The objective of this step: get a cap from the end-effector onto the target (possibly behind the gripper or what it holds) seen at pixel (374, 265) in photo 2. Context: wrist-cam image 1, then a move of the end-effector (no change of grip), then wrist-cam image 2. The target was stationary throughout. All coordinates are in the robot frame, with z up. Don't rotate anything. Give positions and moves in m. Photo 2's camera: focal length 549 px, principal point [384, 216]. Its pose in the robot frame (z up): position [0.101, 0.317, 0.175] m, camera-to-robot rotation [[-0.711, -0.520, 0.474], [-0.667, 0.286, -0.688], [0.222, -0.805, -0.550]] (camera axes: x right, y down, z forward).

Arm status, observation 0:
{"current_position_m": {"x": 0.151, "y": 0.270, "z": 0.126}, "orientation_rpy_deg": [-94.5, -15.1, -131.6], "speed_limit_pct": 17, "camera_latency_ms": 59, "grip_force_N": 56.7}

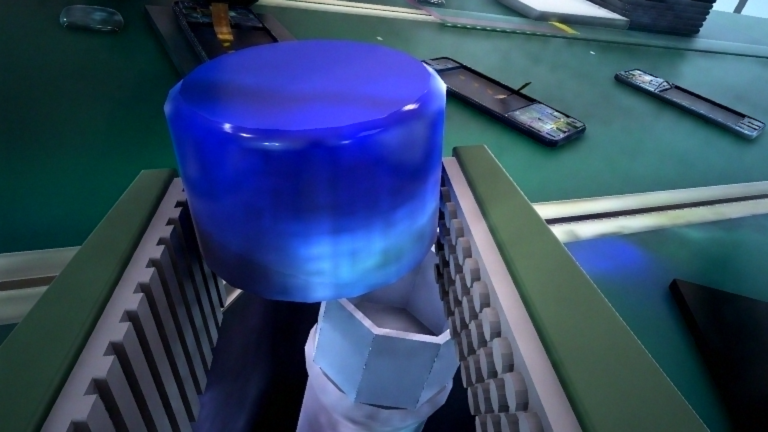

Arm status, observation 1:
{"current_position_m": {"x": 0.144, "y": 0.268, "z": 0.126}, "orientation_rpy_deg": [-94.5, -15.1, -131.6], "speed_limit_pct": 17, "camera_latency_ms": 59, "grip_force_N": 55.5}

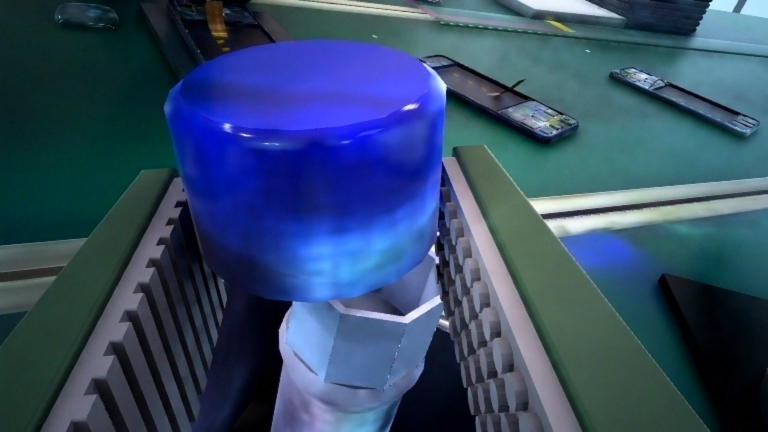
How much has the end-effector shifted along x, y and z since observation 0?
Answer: {"x": -0.007, "y": -0.002, "z": 0.000}
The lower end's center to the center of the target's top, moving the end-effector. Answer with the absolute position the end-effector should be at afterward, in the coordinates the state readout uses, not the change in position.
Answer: {"x": 0.144, "y": 0.251, "z": 0.109}
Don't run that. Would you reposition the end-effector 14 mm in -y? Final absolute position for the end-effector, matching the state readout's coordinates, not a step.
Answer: {"x": 0.144, "y": 0.254, "z": 0.126}
